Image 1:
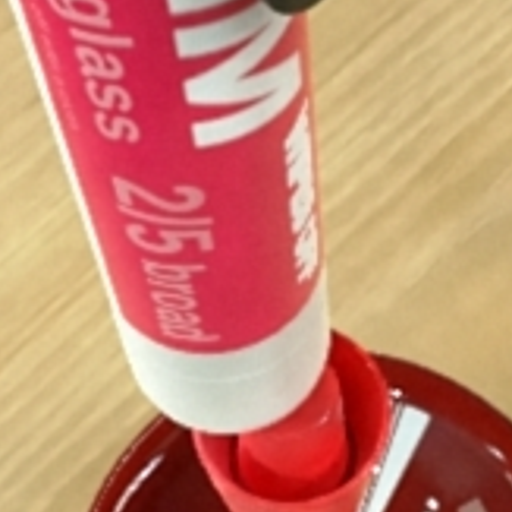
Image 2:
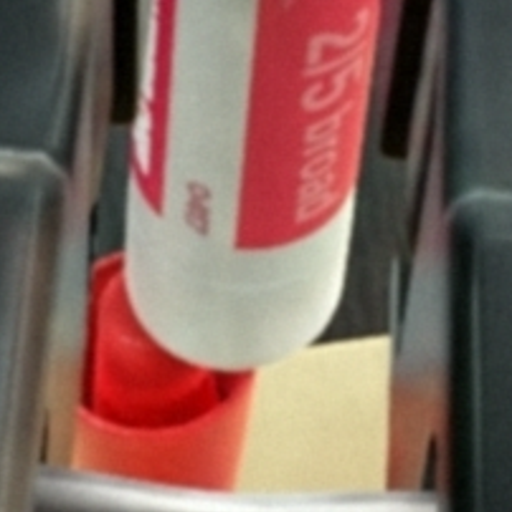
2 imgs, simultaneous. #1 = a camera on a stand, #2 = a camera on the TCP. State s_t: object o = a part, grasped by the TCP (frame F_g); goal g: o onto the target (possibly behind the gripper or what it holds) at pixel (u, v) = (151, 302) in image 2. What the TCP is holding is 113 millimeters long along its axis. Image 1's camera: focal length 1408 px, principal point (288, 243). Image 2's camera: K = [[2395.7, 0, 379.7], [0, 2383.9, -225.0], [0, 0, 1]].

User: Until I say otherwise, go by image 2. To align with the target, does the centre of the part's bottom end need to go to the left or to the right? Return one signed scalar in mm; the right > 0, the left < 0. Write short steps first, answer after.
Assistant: Bottom at (233, 280), target at (151, 302)
Gap along the axis ≈ 1.6 mm
Pushed straight on, it lands at (233, 291)
Its miss has a component of 82.0 px to the right
Scale that way ≈ 11.86 px/mm
Offset = 82.0 / 11.86 = 6.9 mm
So: -6.9
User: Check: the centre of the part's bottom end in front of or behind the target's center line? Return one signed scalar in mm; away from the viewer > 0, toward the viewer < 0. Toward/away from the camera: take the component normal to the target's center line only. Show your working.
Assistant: Image 2: bottom at (233, 280), target at (151, 302)
Image 1: bottom at (229, 342), target at (291, 392)
Let g be the gap along the axis, d the offset away from image 2's camera, and s the offset to the right in image 2
s ≈ 6.9 mm
In image 2 it looks 1.4 mm out along the axis: 0.57 g + 0.82 d - 0.02 s = 1.4
In image 1 it looks 4.8 mm out along the axis: 0.34 g - 0.63 d + 0.7 s = 4.8
Solving: g = 1.5 mm, d = 0.8 mm
So: +0.8
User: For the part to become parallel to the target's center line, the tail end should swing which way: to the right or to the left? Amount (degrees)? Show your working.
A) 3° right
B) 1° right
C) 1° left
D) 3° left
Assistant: Bottom at (233, 280)
30 mm back along its center line: (254, 56)
If it were straight, that would be at (233, 50)
The difference has a component of 20.3 px to the right
At about 13.21 px/mm, that's 20.3 / 13.21 = 1.5 mm
Its tail end leans asin(1.5 / 30) = 3° that way, so its bottom points to the left
So: D
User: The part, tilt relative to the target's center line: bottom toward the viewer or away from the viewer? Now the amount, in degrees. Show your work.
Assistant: Bottom at (233, 280)
30 mm back along its center line: (254, 56)
If it were straight, that would be at (233, 50)
The difference has a component of 6.4 px toward the viewer
At about 10.09 px/mm, that's 6.4 / 10.09 = 0.6 mm
Its tail end leans asin(0.6 / 30) = 1° that way, so its bottom points away from the viewer
So: 1° away
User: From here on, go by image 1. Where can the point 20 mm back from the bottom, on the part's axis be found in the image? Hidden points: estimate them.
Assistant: (209, 236)
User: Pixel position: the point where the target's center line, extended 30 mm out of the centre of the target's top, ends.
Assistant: (281, 250)
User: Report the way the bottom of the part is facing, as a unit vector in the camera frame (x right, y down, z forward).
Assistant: [0.04, 0.48, 0.88]
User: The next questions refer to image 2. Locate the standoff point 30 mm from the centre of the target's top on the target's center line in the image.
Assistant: (142, 74)
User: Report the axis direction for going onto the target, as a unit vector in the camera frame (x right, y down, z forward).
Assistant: [-0.04, 0.73, 0.68]
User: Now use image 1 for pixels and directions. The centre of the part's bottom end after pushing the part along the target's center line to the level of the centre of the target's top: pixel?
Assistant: (231, 348)
